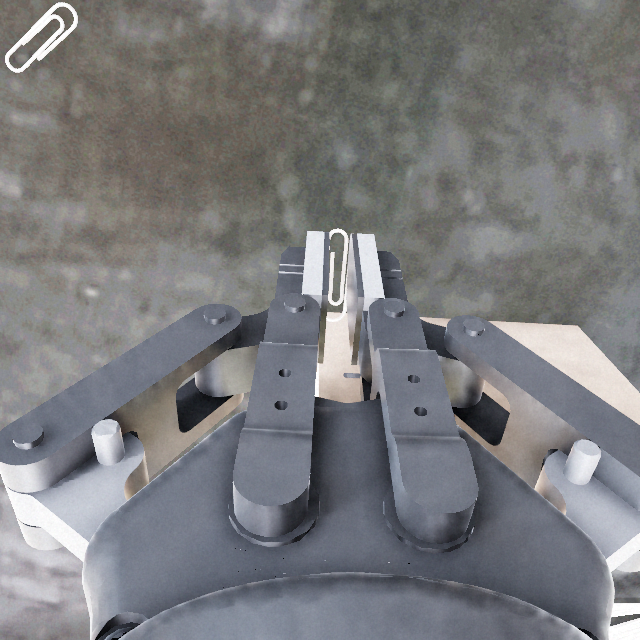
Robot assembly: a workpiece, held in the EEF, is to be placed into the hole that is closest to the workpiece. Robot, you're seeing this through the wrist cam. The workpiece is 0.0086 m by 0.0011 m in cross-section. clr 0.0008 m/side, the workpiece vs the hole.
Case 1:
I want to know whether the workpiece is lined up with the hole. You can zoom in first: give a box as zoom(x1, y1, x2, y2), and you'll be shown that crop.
zoom(220, 210, 440, 430)
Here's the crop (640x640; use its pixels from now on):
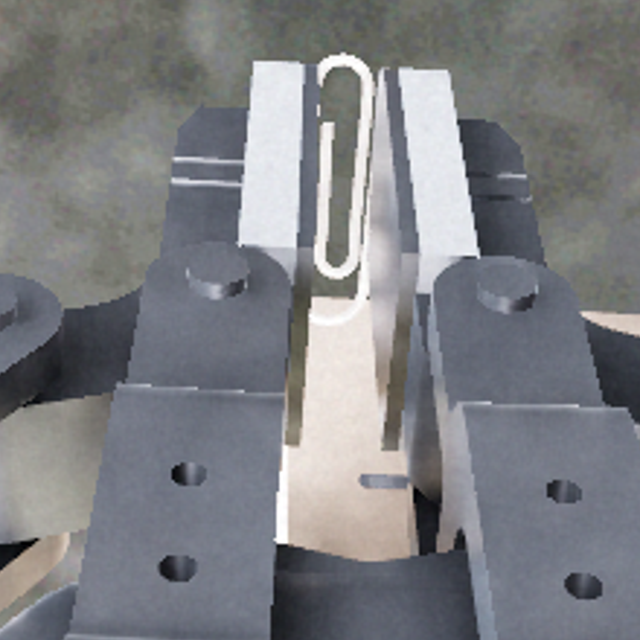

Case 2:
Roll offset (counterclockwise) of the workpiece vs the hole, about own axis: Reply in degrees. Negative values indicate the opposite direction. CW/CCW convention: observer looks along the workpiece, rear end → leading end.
2

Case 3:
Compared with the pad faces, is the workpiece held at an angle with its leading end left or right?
left

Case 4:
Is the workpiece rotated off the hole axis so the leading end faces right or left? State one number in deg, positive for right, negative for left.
0

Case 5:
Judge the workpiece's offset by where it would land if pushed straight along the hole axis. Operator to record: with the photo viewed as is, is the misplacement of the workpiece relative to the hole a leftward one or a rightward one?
Leftward

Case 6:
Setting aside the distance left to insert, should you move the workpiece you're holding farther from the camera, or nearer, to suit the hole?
Nearer

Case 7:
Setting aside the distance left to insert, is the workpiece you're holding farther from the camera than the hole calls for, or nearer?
Farther

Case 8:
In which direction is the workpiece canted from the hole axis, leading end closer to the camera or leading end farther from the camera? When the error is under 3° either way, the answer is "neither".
closer
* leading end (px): (326, 325)
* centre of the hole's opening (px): (413, 483)
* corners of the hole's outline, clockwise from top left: (364, 474), (460, 479), (462, 491), (366, 487)
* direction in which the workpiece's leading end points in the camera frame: [-0.08, 0.97, 0.22]
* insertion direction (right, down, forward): [-0.06, 0.91, 0.41]
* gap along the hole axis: 13.2 mm
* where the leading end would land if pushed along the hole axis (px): (318, 433)
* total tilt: 12°
